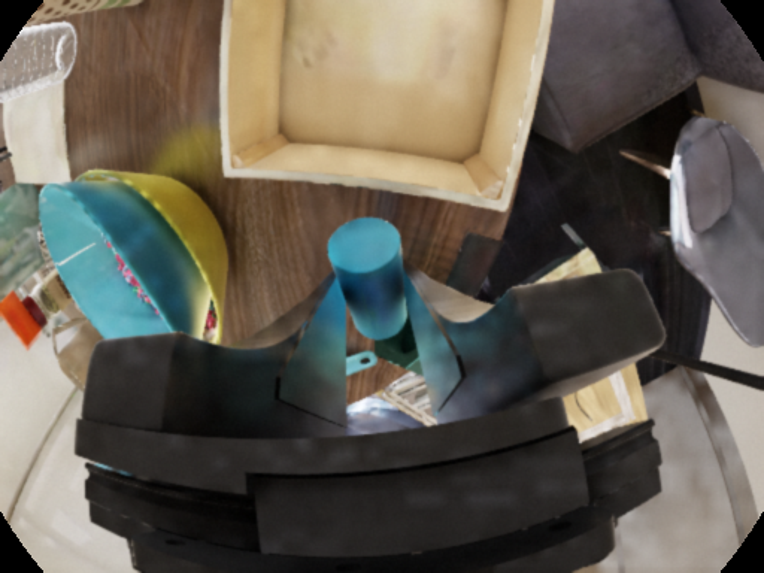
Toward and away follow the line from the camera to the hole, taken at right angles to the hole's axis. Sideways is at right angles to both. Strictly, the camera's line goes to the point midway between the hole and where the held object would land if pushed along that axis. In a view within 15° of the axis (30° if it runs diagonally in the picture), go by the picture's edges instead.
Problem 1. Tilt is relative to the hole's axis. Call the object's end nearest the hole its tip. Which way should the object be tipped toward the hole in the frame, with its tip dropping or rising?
rising
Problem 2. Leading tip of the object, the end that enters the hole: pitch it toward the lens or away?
Toward the lens
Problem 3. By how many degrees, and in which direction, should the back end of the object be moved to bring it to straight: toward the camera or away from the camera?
14°, away from the camera
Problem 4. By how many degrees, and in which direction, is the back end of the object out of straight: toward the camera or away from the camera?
14°, toward the camera
